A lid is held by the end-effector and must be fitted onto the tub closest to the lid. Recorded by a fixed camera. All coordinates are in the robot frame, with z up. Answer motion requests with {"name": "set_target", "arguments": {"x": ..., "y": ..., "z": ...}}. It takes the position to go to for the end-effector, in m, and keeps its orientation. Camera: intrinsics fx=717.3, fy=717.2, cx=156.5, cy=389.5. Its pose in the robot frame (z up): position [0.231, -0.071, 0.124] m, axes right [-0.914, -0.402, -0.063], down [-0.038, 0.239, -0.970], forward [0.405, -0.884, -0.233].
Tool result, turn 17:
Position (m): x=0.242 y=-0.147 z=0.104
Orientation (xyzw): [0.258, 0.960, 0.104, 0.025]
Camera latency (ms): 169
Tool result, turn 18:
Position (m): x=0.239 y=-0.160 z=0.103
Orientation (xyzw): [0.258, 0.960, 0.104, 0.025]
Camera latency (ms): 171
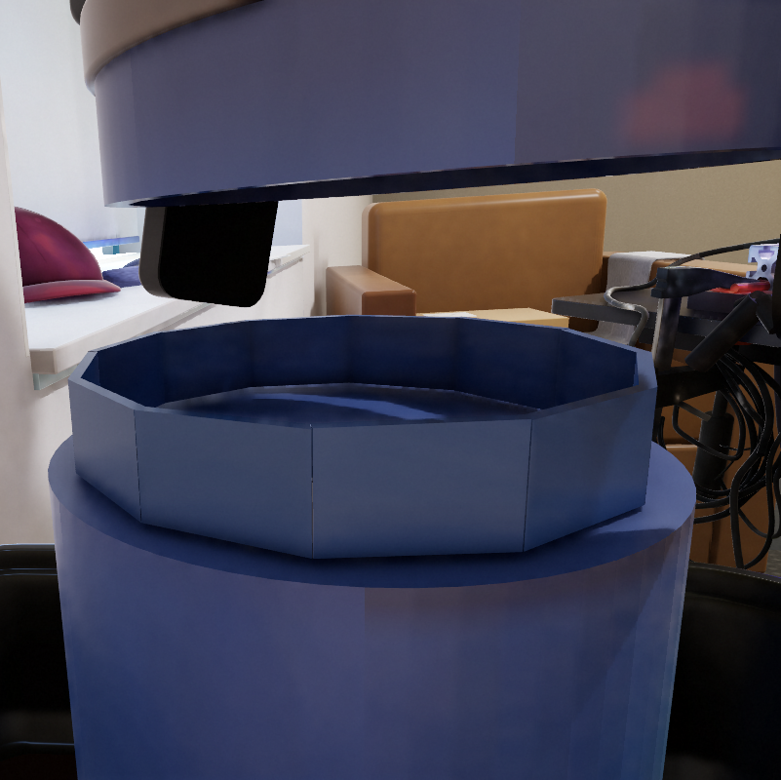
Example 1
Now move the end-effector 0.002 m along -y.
{"name": "set_target", "arguments": {"x": 0.239, "y": -0.162, "z": 0.103}}

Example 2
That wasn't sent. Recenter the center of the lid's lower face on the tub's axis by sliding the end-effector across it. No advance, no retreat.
{"name": "set_target", "arguments": {"x": 0.248, "y": -0.157, "z": 0.103}}
